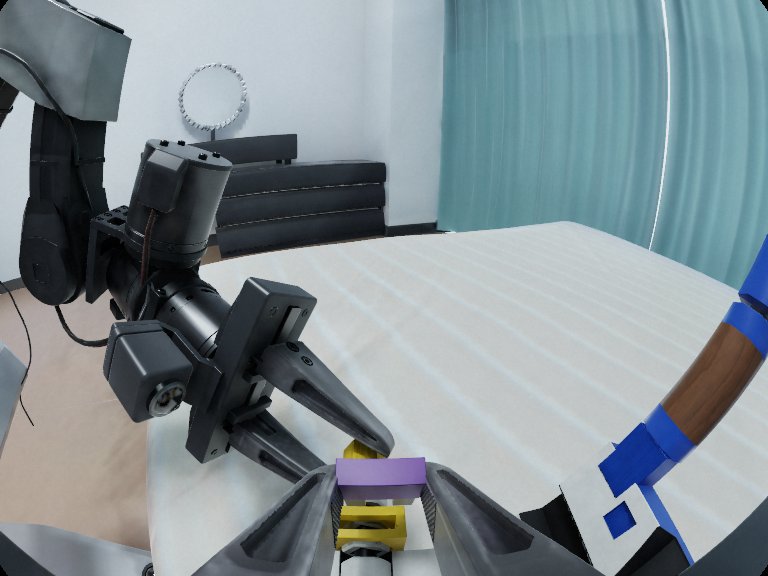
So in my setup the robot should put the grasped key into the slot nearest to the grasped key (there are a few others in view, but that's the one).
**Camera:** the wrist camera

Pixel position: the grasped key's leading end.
(378, 502)
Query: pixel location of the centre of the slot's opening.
(365, 522)
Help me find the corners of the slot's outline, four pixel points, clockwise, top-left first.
(334, 514), (396, 515), (397, 528), (333, 528)
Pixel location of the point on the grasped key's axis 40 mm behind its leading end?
(380, 474)
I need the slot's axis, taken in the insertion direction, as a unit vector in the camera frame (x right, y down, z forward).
[-0.03, 0.91, 0.42]
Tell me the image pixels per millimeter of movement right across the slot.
2.5
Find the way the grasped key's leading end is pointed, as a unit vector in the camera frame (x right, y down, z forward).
[-0.03, 0.76, 0.65]
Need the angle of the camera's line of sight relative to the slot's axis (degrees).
24 degrees
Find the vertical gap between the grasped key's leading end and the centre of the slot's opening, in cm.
1.18 cm
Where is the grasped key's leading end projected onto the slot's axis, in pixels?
(364, 510)
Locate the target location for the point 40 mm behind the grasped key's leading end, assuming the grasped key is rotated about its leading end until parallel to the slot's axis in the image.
(381, 440)
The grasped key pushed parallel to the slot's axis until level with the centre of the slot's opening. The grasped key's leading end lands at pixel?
(378, 515)
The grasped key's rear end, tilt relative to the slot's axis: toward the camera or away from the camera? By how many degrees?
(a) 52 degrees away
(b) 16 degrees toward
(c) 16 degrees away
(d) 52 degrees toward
b
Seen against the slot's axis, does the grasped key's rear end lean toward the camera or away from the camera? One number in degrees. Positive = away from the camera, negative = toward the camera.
-16
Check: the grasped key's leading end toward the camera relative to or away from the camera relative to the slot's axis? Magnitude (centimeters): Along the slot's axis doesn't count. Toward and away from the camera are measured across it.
away, 0.34 cm
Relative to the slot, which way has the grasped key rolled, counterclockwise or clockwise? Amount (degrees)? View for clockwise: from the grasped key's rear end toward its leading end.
0 degrees
